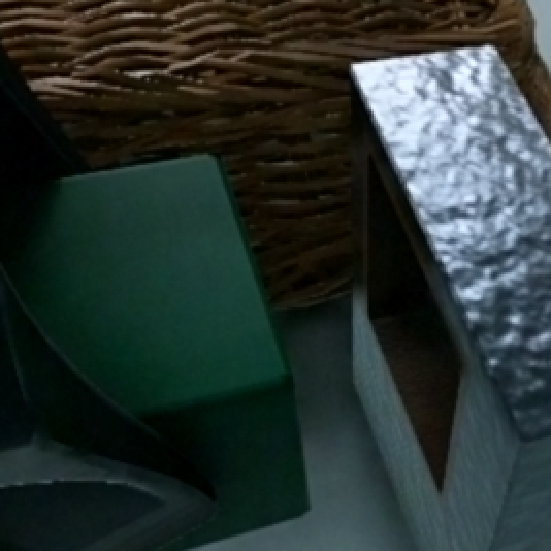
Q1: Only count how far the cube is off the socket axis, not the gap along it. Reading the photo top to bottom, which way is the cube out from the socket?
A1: Toward the top
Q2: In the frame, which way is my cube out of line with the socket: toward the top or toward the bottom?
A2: top
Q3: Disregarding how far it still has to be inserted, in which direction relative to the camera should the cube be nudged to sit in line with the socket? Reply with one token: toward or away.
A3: away
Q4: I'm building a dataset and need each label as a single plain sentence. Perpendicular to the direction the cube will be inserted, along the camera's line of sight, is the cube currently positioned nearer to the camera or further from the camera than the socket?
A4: It is positioned nearer to the camera.
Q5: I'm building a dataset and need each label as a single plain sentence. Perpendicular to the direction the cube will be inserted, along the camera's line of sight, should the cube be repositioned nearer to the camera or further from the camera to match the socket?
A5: It should be repositioned further from the camera.
